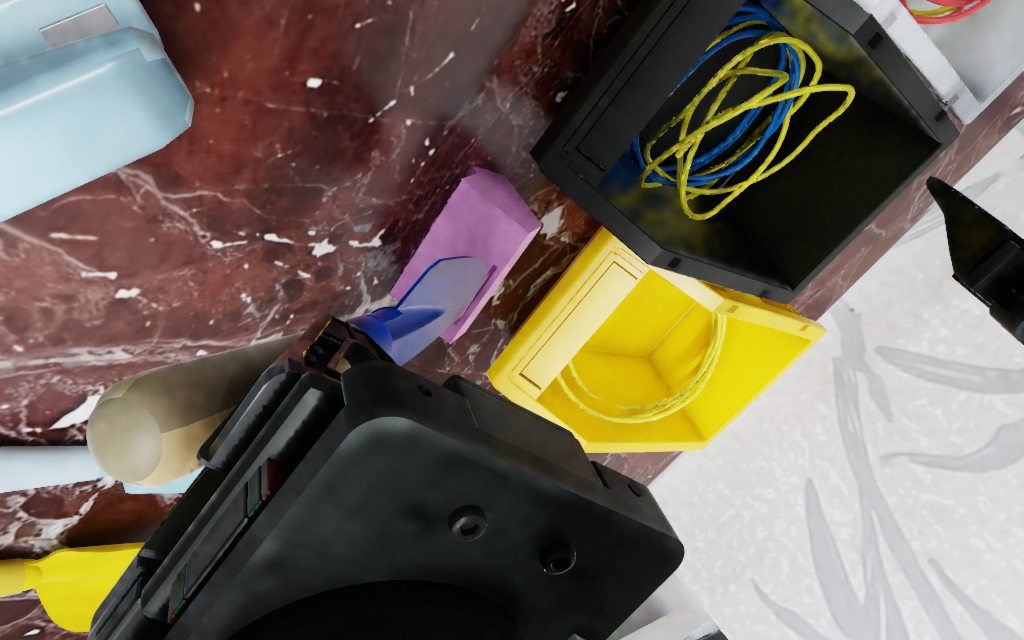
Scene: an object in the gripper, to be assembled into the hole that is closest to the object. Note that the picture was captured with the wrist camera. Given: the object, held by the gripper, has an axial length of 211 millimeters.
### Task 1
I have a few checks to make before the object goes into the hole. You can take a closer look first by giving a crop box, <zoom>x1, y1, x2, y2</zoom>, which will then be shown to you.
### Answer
<zoom>260, 170, 550, 460</zoom>
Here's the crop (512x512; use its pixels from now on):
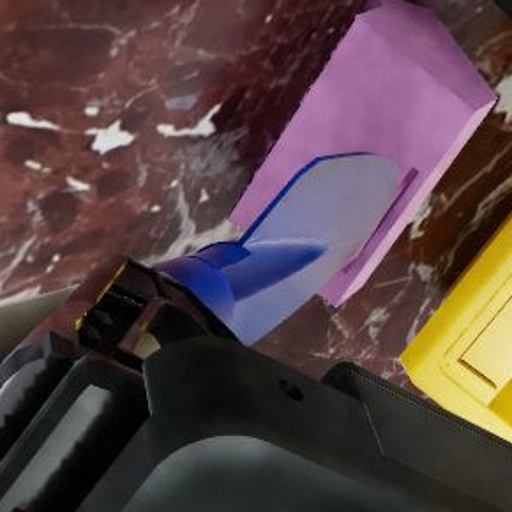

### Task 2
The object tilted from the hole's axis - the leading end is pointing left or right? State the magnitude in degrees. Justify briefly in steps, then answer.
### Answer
Leading end at (364, 238)
50 mm back along its center line: (291, 261)
If it were straight, that would be at (273, 302)
The difference has a component of 17.2 px right
At about 4.25 px/mm, that's 17.2 / 4.25 = 4.0 mm
Its back end leans asin(4.0 / 50) = 5° that way, so its leading end points left
So: left, 5 degrees

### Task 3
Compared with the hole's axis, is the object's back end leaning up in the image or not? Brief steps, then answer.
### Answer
Leading end at (364, 238)
50 mm back along its center line: (291, 261)
If it were straight, that would be at (273, 302)
The difference has a component of 42.1 px up in the image
At about 4.42 px/mm, that's 42.1 / 4.42 = 9.5 mm
Its back end leans asin(9.5 / 50) = 11° that way, so its leading end points down in the image
So: yes

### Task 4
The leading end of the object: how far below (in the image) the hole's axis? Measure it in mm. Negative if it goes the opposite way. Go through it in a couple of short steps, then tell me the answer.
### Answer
Leading end at (364, 238), hole at (377, 220)
Gap along the axis ≈ 9.9 mm
Pushed straight in, it lands at (379, 228)
Its miss has a component of 6.9 px down in the image
Scale that way ≈ 3.76 px/mm
Offset = 6.9 / 3.76 = 1.8 mm
So: 1.8
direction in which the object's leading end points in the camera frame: [0.25, -0.11, 0.96]
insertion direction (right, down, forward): [0.34, -0.29, 0.90]
